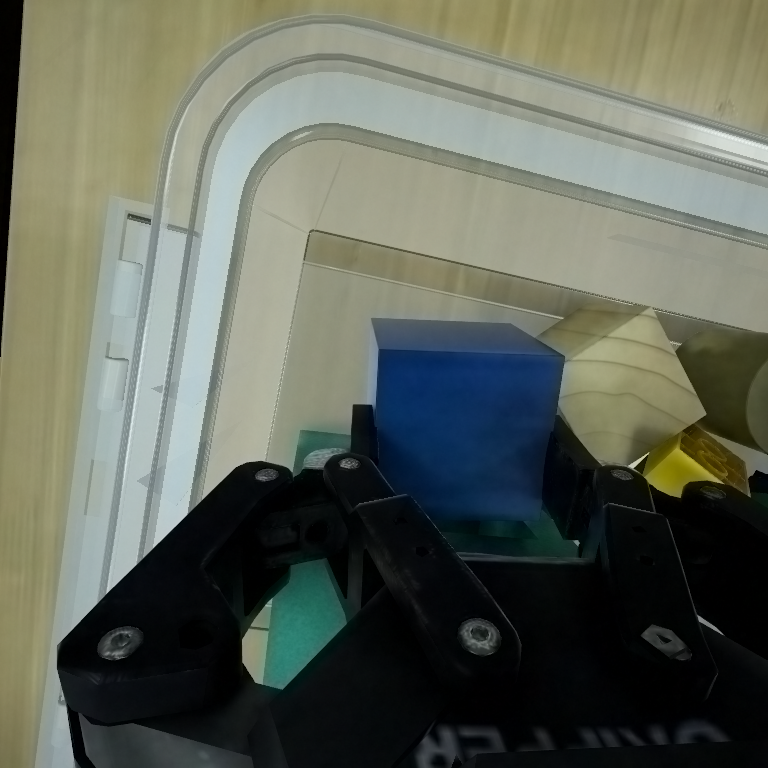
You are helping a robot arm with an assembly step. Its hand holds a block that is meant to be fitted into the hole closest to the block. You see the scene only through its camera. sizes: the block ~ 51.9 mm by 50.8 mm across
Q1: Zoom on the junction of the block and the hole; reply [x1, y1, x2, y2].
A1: [270, 240, 640, 610]
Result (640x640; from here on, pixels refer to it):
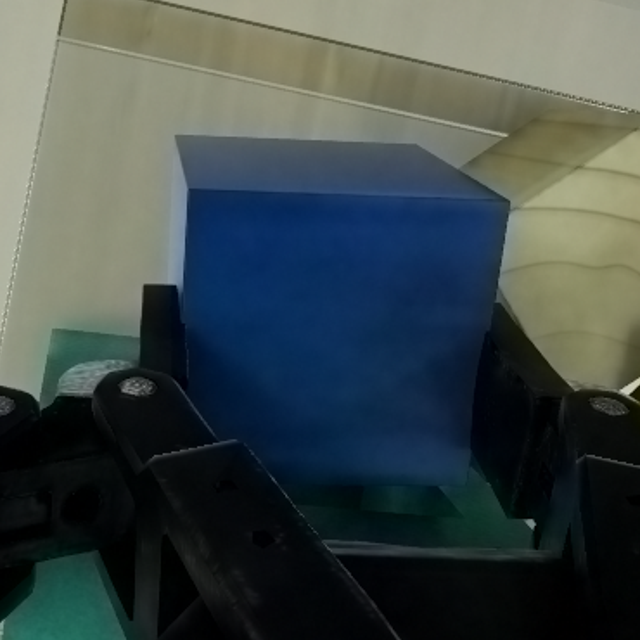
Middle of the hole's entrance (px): [289, 447]
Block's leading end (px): [297, 417]
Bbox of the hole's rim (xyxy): [151, 391, 465, 518]
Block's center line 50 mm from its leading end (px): [319, 173]
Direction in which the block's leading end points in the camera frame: [-0.05, 0.96, 0.29]
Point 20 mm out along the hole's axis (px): [305, 352]
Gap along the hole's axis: 0.66 cm
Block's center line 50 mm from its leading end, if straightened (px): [338, 170]
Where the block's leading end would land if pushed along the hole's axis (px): [292, 448]

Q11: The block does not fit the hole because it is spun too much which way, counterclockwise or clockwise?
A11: clockwise

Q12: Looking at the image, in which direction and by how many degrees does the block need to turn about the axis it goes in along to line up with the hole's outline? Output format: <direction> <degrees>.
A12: counterclockwise 2

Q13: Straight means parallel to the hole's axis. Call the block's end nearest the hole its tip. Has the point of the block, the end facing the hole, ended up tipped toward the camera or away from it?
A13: Away from it

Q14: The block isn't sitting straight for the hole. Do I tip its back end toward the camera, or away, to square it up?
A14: Away
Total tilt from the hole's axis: 9°
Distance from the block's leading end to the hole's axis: 0.06 cm
